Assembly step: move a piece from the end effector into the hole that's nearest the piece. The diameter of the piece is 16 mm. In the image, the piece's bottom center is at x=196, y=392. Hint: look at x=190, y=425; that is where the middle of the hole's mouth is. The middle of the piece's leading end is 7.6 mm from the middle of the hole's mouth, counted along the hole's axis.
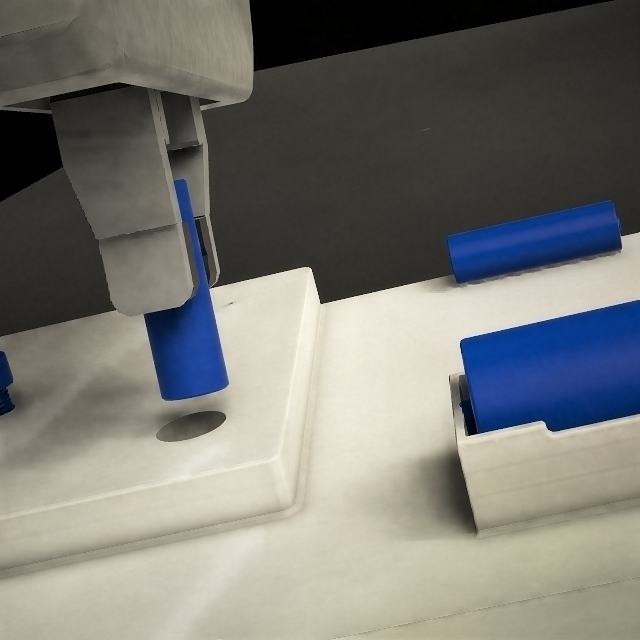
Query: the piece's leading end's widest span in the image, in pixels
69
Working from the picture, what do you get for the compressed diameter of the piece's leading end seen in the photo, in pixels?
8
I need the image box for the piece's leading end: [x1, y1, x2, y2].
[162, 384, 229, 401]
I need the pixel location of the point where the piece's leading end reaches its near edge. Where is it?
x=197, y=396
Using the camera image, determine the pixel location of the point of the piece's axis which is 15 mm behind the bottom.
x=182, y=329
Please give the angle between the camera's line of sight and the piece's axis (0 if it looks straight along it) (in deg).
83
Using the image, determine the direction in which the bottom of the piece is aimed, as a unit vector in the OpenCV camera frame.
[0.20, 0.98, 0.09]
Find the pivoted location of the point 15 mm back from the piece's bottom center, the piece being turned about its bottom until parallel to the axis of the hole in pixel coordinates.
x=178, y=333
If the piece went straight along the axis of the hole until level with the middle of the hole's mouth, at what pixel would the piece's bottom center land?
x=204, y=422
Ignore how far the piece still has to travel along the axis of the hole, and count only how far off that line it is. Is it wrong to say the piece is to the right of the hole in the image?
No
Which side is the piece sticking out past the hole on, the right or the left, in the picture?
right
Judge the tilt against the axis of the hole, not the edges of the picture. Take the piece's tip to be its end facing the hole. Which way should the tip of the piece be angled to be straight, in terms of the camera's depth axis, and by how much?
Away from the camera, 11°
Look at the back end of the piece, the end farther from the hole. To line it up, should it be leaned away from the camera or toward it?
Toward it
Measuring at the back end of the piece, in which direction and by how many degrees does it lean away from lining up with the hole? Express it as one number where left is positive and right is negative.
-4°
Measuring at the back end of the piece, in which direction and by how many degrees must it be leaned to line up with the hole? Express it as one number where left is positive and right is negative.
+4°
